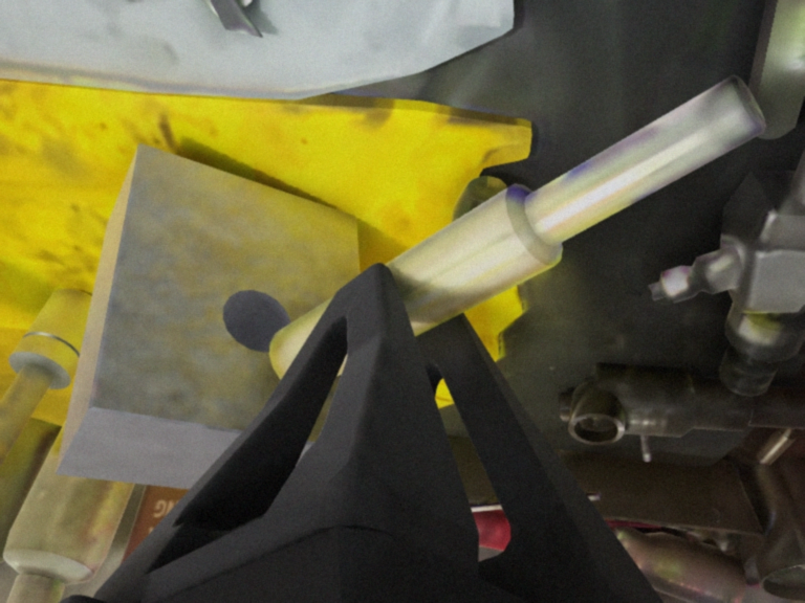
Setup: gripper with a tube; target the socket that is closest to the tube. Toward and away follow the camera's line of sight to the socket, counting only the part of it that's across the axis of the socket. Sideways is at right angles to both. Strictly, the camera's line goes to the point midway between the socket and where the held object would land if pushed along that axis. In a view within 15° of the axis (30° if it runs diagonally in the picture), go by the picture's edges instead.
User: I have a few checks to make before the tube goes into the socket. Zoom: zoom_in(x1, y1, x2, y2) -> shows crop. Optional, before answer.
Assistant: zoom_in(150, 160, 510, 520)
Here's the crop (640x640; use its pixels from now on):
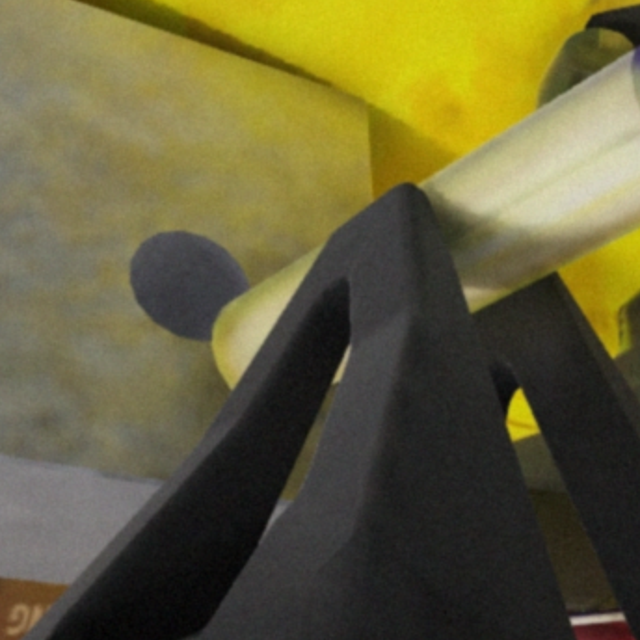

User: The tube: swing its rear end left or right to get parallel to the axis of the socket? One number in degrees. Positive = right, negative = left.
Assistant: -13

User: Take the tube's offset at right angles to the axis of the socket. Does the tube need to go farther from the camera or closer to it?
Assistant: Farther from the camera, by 5.6 mm.

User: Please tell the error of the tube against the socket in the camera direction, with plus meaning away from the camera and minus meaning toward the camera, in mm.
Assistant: -5.6 mm
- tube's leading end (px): [259, 353]
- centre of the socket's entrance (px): [191, 284]
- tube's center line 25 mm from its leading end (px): [370, 290]
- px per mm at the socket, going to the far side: 5.3
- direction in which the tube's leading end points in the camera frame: [-0.68, 0.38, 0.62]
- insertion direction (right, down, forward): [-0.52, 0.53, 0.67]
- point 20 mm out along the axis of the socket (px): [247, 211]
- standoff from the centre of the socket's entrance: 4.1 mm
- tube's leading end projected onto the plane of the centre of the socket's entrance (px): [247, 366]
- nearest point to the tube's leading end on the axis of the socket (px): [202, 270]
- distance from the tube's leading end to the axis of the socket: 15.1 mm
